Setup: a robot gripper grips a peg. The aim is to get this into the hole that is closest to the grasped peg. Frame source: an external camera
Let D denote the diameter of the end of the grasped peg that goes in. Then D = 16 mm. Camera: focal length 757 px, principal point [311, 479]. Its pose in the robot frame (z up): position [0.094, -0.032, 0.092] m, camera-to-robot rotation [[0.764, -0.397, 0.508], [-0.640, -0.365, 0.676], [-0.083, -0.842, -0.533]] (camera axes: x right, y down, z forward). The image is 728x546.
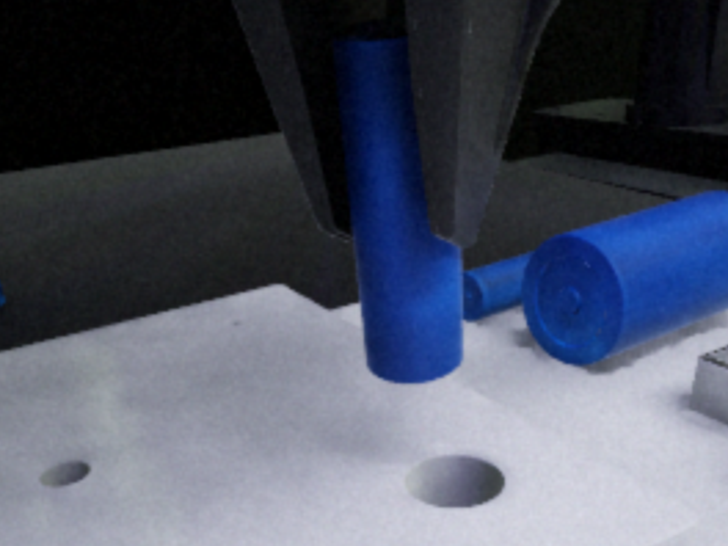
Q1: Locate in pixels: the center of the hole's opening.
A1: [453, 479]

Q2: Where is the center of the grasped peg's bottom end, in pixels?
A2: [414, 361]

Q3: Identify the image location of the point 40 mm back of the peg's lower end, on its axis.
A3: [398, 99]

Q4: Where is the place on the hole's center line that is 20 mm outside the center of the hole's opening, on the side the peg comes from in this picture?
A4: [455, 372]

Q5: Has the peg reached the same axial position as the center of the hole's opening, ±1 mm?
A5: no

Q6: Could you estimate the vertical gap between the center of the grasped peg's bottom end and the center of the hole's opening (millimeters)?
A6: 19 mm

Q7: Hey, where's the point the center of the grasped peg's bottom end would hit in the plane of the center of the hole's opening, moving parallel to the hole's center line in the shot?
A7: [415, 460]

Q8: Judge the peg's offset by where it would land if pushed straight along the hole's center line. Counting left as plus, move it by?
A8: -7 mm

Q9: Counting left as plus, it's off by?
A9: 7 mm

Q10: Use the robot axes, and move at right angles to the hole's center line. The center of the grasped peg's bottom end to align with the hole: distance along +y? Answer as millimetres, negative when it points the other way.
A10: -9

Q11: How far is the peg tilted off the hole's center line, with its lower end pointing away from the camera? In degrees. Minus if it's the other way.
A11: 5

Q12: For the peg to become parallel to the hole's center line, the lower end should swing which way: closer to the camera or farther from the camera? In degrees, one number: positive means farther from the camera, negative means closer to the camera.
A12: -5

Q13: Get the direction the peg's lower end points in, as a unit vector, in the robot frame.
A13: [0.09, 0.03, -1.00]

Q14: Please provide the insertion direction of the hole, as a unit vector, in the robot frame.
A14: [0.00, 0.00, -1.00]

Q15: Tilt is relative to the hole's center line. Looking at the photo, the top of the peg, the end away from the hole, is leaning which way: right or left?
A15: left

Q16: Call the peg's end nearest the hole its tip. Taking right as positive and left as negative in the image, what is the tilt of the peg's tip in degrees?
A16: 2°

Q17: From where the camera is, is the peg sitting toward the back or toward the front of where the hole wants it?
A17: back
